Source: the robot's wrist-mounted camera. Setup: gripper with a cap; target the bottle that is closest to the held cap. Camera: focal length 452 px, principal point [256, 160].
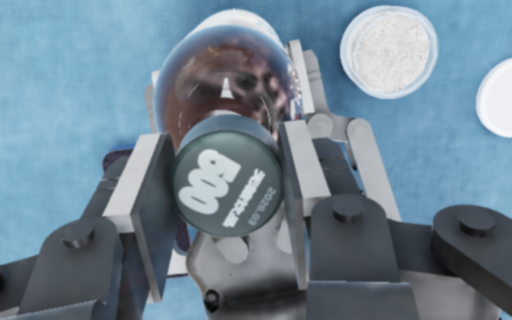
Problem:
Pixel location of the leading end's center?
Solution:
[229, 164]

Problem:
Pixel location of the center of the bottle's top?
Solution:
[222, 146]

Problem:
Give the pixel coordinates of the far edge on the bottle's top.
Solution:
[217, 181]

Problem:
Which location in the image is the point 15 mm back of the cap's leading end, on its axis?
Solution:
[227, 187]

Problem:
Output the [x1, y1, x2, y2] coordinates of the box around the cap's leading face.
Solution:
[176, 114, 280, 210]

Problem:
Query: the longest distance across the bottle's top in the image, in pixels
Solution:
76 px

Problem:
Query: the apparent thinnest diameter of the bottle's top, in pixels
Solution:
71 px

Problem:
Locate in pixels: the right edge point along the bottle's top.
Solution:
[259, 151]

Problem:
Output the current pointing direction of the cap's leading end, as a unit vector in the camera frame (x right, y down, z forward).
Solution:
[-0.02, -0.35, 0.94]

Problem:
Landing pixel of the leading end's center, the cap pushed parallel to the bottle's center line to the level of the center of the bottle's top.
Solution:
[232, 137]

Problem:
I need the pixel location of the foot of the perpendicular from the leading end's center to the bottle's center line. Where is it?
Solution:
[217, 174]

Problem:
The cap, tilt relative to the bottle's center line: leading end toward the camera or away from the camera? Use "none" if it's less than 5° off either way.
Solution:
none

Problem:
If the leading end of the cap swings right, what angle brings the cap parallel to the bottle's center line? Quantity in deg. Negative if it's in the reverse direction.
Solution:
0

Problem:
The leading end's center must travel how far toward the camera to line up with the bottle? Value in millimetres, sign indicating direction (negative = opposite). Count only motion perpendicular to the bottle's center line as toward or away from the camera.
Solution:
-3.5

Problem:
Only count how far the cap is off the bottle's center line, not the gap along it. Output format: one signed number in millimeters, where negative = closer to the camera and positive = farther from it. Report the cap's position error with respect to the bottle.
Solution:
-3.5

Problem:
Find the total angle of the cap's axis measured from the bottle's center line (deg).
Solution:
0°
